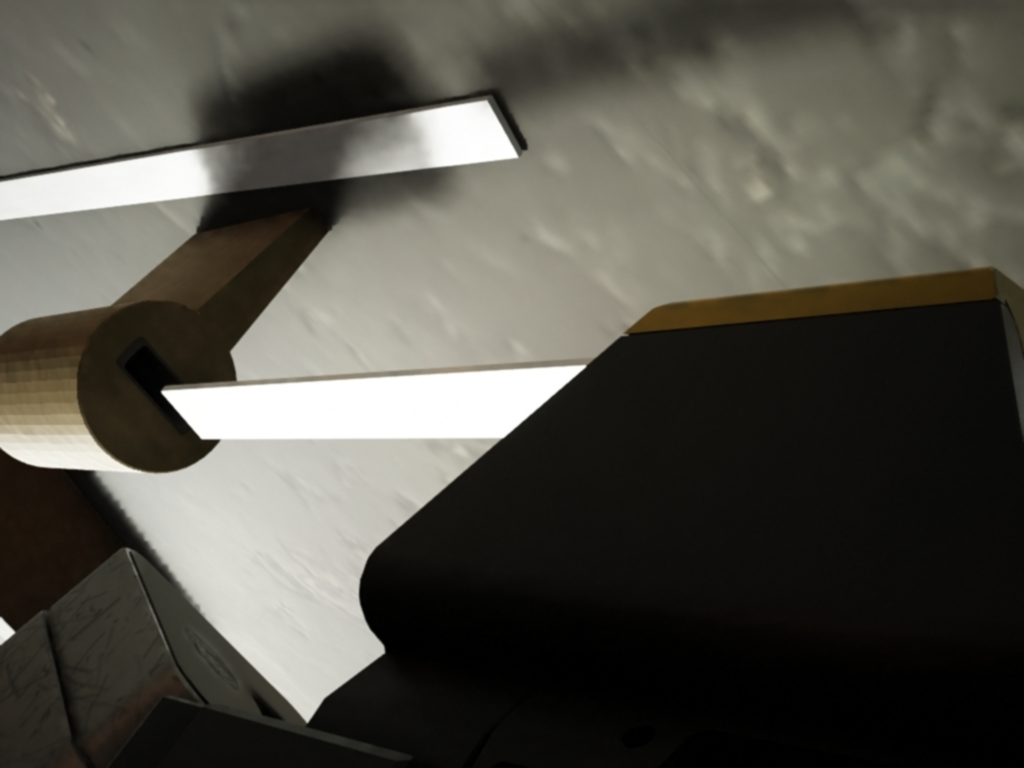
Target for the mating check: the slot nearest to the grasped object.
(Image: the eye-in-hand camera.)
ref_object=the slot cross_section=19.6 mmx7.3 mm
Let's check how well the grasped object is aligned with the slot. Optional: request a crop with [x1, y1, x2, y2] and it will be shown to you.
[10, 250, 310, 550]
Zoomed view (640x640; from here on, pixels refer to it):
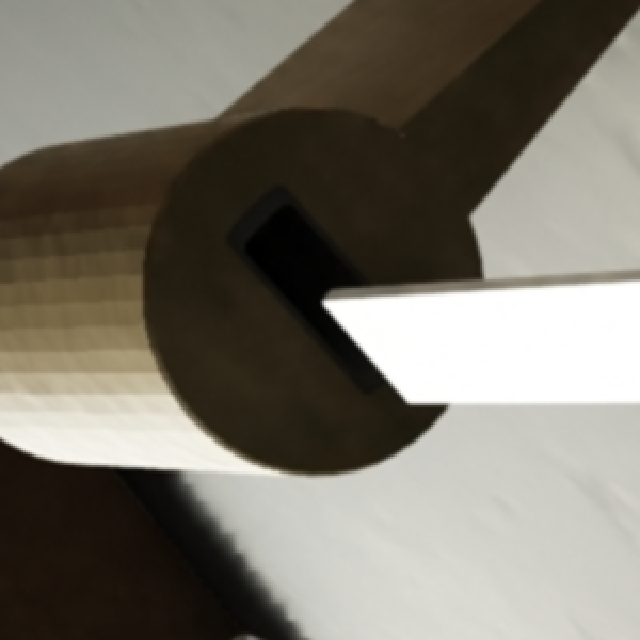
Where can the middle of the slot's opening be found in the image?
[324, 291]
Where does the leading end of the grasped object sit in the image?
[373, 346]
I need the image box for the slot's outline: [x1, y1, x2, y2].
[240, 199, 405, 380]
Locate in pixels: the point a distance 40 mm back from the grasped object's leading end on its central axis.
[606, 338]
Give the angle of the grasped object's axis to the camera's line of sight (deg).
30°
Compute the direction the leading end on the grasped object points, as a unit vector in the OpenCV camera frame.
[-0.70, 0.03, 0.71]
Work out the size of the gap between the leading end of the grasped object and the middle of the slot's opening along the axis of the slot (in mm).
21.0 mm
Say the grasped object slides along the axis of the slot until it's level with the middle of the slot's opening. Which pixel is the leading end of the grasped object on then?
[273, 348]
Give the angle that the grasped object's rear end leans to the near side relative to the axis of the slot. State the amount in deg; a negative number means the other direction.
-1
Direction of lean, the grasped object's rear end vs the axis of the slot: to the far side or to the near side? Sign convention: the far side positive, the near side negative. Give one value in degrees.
1
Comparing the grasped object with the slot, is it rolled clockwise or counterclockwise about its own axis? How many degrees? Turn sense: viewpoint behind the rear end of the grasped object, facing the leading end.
Clockwise, 1°
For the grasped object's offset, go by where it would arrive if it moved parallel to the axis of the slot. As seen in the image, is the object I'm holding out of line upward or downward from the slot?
downward
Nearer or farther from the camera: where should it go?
farther
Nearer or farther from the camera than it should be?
nearer
